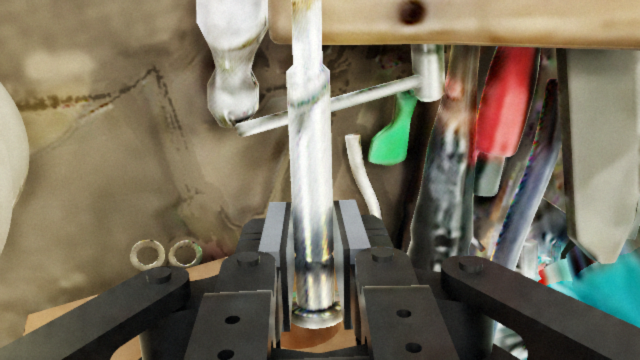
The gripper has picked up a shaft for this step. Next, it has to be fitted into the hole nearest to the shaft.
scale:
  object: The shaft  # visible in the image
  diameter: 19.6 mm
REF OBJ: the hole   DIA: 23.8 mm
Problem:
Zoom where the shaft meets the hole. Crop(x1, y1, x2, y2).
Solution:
crop(150, 0, 510, 360)
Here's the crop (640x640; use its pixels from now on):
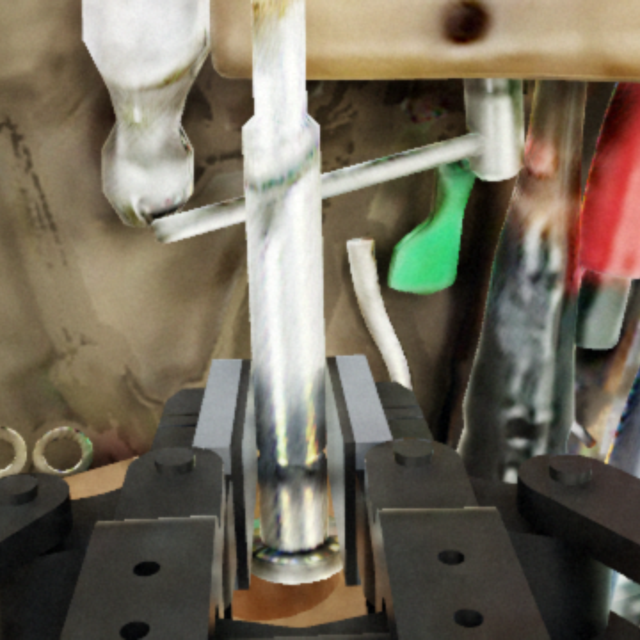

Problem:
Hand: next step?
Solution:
Tilt the shaft's rear end 6° left, pivoting on its leading end. Shift the shaft 4 mm left and 3 mm closer to the camera. Then push it straight in.
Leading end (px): (295, 558)
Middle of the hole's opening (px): (273, 577)
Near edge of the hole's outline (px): (279, 619)
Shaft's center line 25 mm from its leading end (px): (290, 427)
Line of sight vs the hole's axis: 57°
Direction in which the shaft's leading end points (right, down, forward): [0.03, 0.96, 0.28]
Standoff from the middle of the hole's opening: 1 mm
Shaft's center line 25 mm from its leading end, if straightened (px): (276, 430)
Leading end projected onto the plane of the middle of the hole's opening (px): (296, 565)
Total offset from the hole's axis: 5 mm
